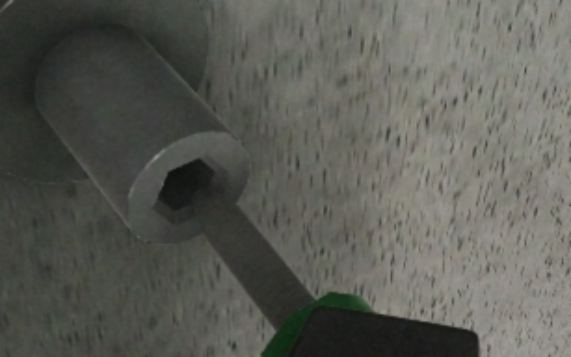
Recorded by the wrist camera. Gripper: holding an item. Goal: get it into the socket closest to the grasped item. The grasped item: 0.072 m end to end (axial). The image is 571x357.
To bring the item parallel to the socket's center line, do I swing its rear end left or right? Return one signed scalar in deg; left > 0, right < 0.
-1.9
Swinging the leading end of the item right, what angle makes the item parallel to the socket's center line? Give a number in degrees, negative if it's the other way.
-1.9
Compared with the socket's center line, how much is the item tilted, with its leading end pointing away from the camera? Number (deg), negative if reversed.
-0.1
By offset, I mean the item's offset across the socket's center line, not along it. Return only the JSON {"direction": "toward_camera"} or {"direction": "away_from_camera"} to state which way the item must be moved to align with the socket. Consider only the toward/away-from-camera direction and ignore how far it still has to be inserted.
{"direction": "away_from_camera"}
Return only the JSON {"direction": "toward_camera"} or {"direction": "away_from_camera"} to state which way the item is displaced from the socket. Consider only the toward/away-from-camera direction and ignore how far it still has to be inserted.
{"direction": "toward_camera"}
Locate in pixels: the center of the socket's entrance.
(191, 190)
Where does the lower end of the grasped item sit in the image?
(200, 194)
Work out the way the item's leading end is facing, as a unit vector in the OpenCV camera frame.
[-0.59, -0.59, 0.55]
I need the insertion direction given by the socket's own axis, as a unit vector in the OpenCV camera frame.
[-0.61, -0.57, 0.55]
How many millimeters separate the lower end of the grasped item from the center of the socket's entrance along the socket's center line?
3.2 mm
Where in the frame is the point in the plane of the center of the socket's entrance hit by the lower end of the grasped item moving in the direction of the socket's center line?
(190, 182)
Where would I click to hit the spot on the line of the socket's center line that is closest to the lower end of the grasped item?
(201, 202)
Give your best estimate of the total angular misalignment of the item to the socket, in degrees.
1.9
